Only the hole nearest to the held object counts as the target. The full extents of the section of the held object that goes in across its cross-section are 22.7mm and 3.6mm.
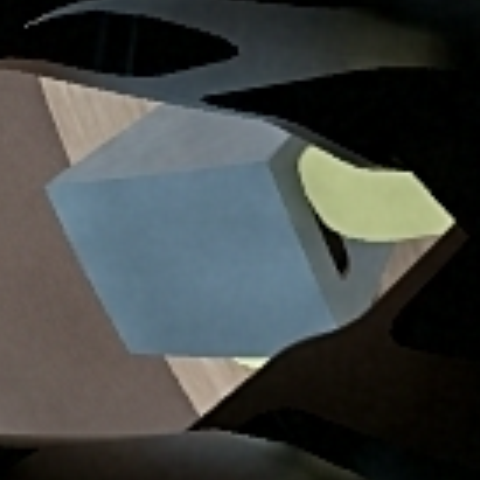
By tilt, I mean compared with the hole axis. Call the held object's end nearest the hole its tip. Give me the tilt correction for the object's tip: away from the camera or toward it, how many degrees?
Toward the camera, 16°
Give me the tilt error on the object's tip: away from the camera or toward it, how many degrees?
Away from the camera, 16°
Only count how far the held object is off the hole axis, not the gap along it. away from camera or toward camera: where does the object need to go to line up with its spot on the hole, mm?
away from camera, 8.3 mm
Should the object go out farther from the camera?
Yes
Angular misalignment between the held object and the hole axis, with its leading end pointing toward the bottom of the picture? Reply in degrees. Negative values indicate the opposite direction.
-1
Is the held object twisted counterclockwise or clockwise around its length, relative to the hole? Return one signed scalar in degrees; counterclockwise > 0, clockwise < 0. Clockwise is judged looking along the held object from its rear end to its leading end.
+1
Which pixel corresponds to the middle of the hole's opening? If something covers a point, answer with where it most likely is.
(324, 217)
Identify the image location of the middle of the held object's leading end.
(310, 195)
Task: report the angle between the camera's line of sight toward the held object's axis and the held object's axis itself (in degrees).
48
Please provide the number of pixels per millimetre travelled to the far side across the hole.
2.1
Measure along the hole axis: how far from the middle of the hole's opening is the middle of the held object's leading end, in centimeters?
0.17 cm
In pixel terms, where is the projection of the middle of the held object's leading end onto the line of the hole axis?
(332, 216)
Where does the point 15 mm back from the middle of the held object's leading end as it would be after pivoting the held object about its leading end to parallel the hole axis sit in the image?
(382, 185)
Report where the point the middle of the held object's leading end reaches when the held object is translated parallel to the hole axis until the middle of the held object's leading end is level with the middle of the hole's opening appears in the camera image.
(302, 196)
